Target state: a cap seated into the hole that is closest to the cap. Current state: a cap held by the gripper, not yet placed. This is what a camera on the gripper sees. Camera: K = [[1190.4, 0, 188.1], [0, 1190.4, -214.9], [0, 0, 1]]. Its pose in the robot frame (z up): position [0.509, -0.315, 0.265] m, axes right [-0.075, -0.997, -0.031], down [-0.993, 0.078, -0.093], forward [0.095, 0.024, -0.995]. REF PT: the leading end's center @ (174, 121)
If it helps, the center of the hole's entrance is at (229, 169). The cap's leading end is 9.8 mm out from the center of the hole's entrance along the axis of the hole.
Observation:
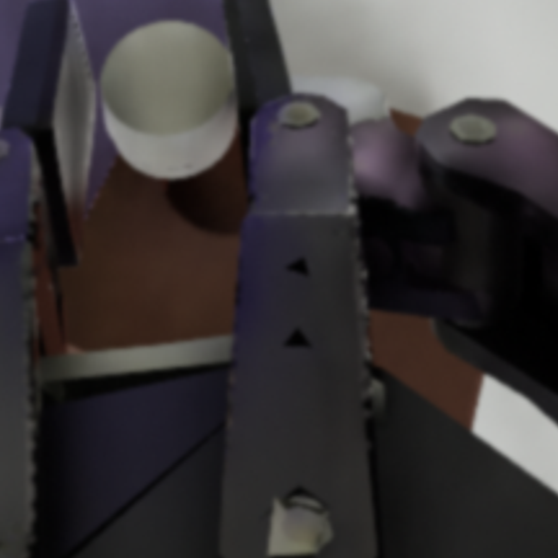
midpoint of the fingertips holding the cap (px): (162, 46)
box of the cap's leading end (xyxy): [112, 67, 237, 179]
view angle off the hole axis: 30°
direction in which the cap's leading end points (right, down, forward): [0.08, 0.73, 0.68]
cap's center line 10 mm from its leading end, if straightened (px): (169, 86)
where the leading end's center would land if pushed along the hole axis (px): (179, 153)
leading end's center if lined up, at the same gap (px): (226, 138)
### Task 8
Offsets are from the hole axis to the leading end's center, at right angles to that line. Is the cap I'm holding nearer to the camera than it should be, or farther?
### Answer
It's farther than it should be.
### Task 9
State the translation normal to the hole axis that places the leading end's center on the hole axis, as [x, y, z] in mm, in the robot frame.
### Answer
[-2.8, -8.5, 2.6]
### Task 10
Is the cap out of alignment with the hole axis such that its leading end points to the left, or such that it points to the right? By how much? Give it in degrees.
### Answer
0°
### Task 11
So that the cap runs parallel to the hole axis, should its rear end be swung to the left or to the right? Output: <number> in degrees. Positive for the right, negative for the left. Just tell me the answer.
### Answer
0
